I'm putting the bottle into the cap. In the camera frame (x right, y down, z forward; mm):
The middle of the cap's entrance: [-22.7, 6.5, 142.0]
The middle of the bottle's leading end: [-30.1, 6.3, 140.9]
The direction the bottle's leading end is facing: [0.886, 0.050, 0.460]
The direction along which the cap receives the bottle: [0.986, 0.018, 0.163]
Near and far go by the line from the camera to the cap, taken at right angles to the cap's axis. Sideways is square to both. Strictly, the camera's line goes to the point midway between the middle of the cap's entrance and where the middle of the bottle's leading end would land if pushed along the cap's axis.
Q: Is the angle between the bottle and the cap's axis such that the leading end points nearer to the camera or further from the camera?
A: further
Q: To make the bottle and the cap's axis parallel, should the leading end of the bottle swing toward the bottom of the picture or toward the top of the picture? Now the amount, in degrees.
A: up, 1°
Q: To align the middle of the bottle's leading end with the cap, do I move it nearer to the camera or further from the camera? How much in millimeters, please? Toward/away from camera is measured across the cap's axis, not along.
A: nearer, 0.2 mm
